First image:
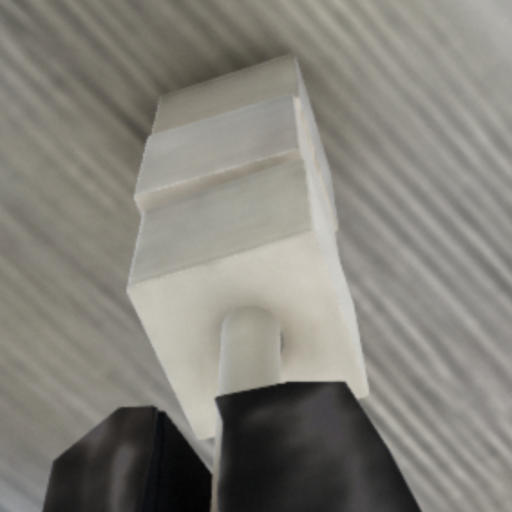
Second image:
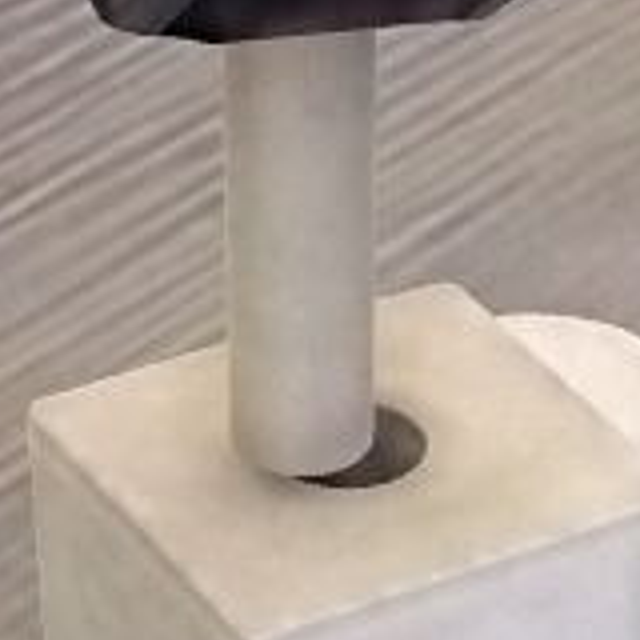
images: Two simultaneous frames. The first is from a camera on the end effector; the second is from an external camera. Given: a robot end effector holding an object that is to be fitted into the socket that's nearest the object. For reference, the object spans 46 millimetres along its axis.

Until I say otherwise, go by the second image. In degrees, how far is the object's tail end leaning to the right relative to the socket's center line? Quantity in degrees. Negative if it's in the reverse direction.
1

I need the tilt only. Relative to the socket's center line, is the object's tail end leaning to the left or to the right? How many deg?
right, 1°

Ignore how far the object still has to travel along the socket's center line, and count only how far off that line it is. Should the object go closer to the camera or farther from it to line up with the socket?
Farther

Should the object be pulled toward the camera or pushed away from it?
pushed
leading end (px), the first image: x=251, y=328
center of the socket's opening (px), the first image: x=251, y=342
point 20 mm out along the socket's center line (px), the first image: x=252, y=423
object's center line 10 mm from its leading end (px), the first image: x=250, y=367
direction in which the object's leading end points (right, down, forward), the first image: [0.02, -0.53, 0.85]
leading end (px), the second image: x=301, y=440
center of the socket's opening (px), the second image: x=348, y=443
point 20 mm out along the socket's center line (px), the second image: x=341, y=146
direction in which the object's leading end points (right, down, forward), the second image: [-0.06, 0.77, 0.64]
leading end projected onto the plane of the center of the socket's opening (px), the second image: x=301, y=450
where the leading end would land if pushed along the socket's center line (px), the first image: x=251, y=325

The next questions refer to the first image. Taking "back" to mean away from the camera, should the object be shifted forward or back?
back

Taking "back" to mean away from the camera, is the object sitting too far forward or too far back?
too far forward
